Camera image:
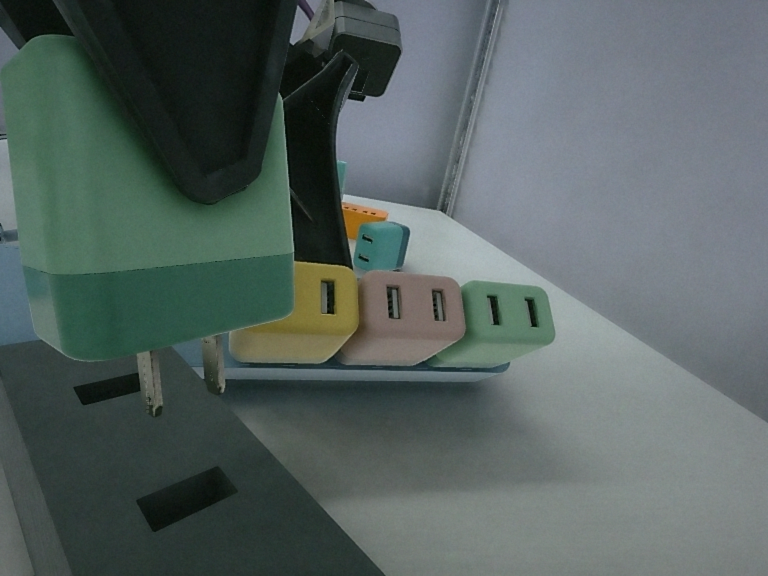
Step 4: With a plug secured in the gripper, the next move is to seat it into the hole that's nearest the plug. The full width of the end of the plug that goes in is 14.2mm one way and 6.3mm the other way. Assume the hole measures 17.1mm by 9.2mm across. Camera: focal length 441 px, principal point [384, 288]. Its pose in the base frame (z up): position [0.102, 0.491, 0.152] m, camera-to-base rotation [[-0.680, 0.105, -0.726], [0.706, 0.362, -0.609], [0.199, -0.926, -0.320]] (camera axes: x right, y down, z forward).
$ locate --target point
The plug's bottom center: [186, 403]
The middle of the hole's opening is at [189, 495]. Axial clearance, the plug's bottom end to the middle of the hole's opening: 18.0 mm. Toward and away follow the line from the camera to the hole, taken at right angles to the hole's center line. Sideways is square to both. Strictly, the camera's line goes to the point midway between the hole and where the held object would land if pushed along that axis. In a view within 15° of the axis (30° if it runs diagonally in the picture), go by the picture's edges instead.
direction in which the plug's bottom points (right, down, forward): [0.01, 0.98, 0.18]
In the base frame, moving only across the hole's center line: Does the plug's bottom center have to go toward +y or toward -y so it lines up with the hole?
+y
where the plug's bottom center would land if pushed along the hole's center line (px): [181, 474]
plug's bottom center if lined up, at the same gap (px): [194, 422]
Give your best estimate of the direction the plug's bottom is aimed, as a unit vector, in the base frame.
[-0.03, 0.25, -0.97]
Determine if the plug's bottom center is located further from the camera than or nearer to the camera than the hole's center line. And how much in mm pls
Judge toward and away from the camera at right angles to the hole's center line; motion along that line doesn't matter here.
further, 6 mm
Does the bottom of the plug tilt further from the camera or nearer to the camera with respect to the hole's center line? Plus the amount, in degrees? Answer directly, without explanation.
nearer, 12°
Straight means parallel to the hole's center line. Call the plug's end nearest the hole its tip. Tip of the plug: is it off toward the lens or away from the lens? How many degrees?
Toward the lens, 12°
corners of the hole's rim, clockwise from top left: [135, 500], [218, 465], [238, 491], [153, 532]
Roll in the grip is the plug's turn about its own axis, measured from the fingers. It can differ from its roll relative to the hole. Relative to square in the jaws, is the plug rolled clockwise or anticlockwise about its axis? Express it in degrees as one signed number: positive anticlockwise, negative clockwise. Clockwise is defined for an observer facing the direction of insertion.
9
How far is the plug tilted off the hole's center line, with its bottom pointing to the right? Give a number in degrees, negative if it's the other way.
8
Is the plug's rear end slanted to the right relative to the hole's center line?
no
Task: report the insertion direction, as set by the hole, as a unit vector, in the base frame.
[0.00, 0.00, -1.00]
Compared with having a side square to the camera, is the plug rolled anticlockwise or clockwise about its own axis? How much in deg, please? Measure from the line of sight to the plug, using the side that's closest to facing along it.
anticlockwise, 24°
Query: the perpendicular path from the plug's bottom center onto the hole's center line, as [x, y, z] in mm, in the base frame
[1.2, 6.4, 0.0]
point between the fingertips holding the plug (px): [231, 172]
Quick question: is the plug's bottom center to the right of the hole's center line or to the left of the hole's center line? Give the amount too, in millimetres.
left, 2 mm
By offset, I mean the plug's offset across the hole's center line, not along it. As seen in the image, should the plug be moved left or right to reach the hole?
Right
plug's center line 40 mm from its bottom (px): [167, 200]
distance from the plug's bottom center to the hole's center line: 6 mm
